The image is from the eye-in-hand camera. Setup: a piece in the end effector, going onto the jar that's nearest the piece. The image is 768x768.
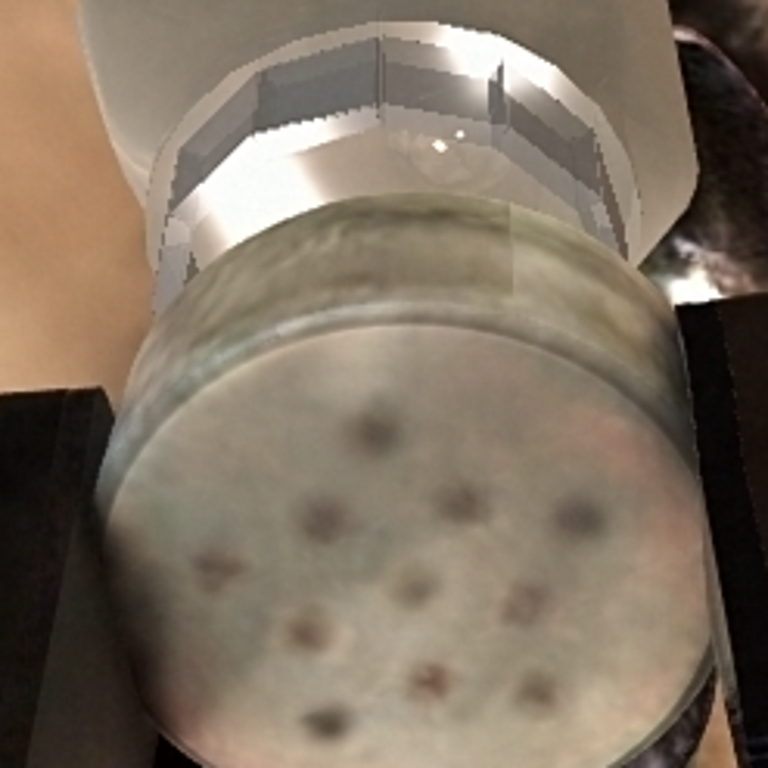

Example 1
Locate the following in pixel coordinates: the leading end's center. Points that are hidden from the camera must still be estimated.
x=418, y=448

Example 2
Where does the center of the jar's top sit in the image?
x=391, y=305

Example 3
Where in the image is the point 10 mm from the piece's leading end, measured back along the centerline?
x=414, y=536

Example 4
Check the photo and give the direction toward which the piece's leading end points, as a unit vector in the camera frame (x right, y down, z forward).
[0.03, -0.50, 0.87]

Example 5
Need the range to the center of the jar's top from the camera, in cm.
15.4 cm

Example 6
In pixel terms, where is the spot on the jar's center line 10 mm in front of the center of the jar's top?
x=390, y=395

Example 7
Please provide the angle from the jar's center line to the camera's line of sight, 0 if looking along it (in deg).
39°

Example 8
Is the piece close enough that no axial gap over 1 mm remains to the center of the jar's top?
no

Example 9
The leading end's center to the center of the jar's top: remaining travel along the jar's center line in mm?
14.8 mm

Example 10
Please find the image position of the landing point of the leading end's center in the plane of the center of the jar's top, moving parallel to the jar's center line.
x=418, y=312

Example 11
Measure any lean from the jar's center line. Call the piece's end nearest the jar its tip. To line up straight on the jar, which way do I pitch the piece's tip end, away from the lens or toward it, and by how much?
Toward the lens, 9°

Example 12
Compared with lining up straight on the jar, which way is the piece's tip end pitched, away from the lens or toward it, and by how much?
Away from the lens, 9°

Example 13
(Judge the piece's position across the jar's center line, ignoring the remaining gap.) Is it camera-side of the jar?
No.

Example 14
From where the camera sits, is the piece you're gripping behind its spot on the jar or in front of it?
Behind

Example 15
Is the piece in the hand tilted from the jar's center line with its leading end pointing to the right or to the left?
right

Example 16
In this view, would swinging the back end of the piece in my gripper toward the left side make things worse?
Yes

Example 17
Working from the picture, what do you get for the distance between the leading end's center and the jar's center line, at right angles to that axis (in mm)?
2.1 mm
